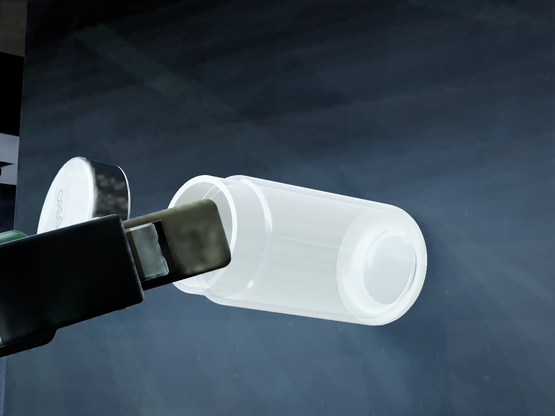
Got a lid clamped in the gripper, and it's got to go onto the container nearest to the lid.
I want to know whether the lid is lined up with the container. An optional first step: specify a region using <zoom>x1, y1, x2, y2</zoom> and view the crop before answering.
<zoom>40, 70, 310, 340</zoom>
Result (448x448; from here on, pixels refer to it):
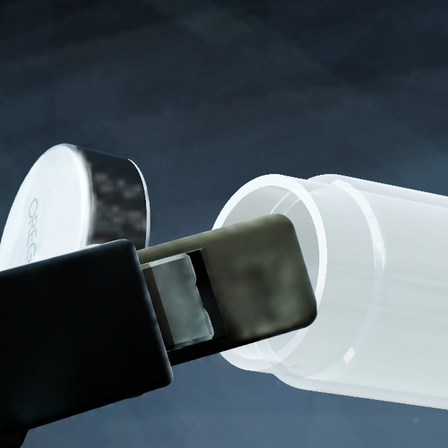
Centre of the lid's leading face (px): (101, 269)
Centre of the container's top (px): (261, 272)
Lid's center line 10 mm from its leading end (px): (53, 258)
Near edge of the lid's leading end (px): (144, 275)
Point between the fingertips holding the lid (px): (253, 279)
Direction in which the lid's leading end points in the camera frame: [0.87, 0.21, 0.45]
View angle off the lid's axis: 68°
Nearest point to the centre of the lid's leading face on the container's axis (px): (157, 255)
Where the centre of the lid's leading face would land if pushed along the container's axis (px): (205, 285)
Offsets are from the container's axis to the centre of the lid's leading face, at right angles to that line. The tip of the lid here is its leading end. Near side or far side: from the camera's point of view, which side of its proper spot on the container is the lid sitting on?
Far side
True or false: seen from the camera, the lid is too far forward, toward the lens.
False
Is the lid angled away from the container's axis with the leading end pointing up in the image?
No
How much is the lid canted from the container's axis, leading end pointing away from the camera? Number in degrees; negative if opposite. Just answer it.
-15
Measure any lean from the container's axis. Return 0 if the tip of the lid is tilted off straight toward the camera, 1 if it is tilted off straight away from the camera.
0
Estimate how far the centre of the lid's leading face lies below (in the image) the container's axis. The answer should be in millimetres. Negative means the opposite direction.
+4.4
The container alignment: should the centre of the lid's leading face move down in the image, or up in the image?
Up
